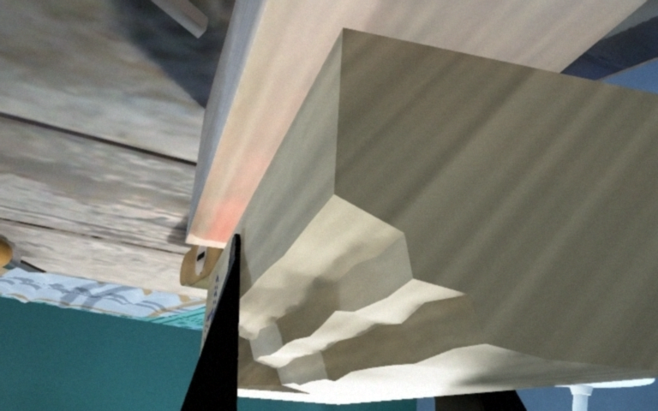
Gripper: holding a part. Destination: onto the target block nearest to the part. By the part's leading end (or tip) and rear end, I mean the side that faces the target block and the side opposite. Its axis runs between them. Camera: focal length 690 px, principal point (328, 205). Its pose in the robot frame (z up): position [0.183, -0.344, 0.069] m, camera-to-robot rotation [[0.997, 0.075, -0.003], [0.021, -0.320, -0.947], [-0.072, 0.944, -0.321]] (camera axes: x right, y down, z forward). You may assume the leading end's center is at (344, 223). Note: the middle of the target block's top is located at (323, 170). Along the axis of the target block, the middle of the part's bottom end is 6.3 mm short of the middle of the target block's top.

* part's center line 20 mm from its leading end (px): (336, 358)
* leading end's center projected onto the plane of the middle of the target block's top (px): (347, 183)
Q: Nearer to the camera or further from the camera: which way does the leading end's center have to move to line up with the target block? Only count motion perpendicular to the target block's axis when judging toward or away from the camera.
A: nearer
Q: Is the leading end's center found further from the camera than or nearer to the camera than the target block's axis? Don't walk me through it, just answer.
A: further
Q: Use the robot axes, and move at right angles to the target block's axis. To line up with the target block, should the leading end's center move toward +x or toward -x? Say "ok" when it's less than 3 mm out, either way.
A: -x
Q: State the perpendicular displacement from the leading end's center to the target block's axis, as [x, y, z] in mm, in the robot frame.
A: [-3.6, 4.8, 0.0]
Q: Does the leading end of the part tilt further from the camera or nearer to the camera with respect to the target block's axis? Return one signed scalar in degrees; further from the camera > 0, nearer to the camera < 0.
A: 0
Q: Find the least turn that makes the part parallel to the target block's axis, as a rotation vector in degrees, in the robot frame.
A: [0, 0, 0]
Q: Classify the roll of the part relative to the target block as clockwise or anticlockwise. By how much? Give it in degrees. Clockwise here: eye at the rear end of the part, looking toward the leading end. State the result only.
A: 0°
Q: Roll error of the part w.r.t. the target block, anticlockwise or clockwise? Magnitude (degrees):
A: 0°
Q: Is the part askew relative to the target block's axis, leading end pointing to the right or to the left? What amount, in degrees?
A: 0°
